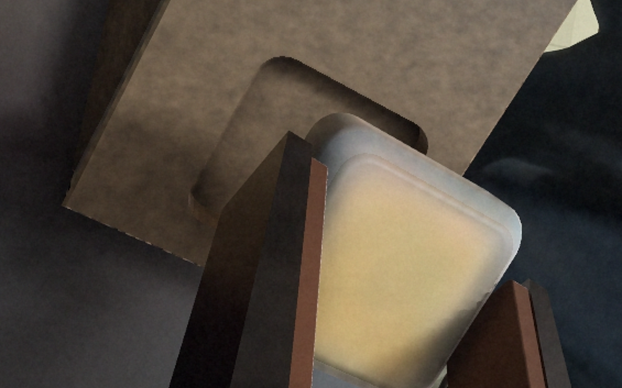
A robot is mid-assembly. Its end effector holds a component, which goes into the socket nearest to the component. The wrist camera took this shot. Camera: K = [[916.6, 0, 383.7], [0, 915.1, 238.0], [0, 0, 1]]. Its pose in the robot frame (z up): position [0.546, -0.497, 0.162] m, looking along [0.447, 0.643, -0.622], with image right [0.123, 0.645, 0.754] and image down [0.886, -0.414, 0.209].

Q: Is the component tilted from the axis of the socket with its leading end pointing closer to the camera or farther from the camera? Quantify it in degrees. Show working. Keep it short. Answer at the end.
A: Leading end at [363, 250]
10 mm back along its center line: [381, 273]
If it were straight, that would be at [373, 281]
The difference has a component of 5.2 px closer to the camera
At about 6.23 px/mm, that's 5.2 / 6.23 = 0.8 mm
Its tail end leans asin(0.8 / 10) = 5° that way, so its leading end points farther from the camera
Final answer: farther, 5°

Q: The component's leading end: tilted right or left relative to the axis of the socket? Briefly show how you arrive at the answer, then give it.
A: Leading end at [363, 250]
10 mm back along its center line: [381, 273]
If it were straight, that would be at [373, 281]
The difference has a component of 9.8 px right
At about 7.14 px/mm, that's 9.8 / 7.14 = 1.4 mm
Its tail end leans asin(1.4 / 10) = 8° that way, so its leading end points left
Final answer: left

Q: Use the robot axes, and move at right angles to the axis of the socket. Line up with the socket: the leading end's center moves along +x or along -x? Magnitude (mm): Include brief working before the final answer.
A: Move right ≈ -5.3 mm, along [-0.10, 0.76, 0.64]
Move farther from the camera ≈ 0.2 mm, along [0.99, 0.08, 0.07]
x: -5.3 × -0.1 + 0.2 × 0.99 = 0.7 mm
Final answer: +x, 0.7 mm

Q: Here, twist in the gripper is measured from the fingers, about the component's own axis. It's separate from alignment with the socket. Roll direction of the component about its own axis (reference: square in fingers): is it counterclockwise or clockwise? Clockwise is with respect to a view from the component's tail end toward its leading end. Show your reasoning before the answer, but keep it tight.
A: Across its leading end, its midline runs from [307, 344] to [422, 153]
Square in the fingers, that would run from [302, 342] to [426, 155]
So it's rolled about 3° counterclockwise
Final answer: counterclockwise

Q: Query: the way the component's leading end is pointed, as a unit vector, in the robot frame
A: [0.10, 0.54, -0.84]

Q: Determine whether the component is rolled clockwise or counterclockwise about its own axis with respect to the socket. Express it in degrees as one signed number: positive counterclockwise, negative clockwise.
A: -2

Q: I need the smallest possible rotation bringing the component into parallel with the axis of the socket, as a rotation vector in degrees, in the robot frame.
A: [7, 4, 4]
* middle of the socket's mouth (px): [309, 174]
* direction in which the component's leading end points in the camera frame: [-0.27, -0.31, 0.91]
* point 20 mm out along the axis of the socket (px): [319, 218]
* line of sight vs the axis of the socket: 22°
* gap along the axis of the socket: 35.9 mm
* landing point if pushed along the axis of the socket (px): [336, 165]
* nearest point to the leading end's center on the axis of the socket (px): [330, 261]
